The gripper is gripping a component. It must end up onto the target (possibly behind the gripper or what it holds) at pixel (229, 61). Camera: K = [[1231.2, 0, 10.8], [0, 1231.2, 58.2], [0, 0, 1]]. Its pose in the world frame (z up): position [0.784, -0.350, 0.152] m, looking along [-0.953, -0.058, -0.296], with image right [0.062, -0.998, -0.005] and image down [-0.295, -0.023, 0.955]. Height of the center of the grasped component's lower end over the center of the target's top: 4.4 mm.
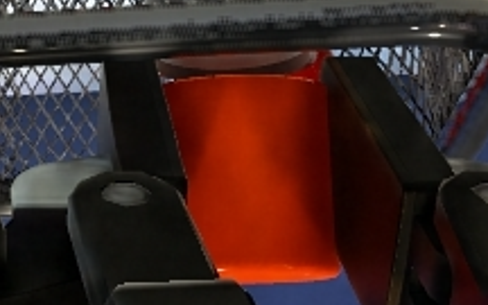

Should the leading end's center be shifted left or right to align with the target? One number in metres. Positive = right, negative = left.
0.0001
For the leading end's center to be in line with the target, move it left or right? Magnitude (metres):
right, 0.0001 m
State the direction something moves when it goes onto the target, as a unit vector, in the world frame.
[0.00, 0.00, -1.00]
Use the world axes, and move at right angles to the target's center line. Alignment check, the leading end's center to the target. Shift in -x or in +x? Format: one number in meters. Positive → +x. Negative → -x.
0.0016
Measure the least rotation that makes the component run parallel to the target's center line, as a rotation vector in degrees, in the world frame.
[-1, 4, 0]
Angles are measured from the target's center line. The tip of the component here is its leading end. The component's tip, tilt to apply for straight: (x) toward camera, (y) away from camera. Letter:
y
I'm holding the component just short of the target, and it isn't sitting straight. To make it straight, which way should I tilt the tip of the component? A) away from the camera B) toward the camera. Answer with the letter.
A
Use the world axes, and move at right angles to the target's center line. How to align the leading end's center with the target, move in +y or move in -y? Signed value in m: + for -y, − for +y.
-0.0003
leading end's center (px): (230, 95)
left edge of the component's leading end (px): (132, 99)
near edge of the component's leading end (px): (229, 74)
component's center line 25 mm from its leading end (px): (239, 277)
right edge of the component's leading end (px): (330, 91)
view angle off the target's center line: 73°
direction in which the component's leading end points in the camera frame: [0.00, -0.97, 0.23]
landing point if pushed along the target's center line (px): (229, 65)
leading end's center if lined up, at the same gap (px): (231, 91)
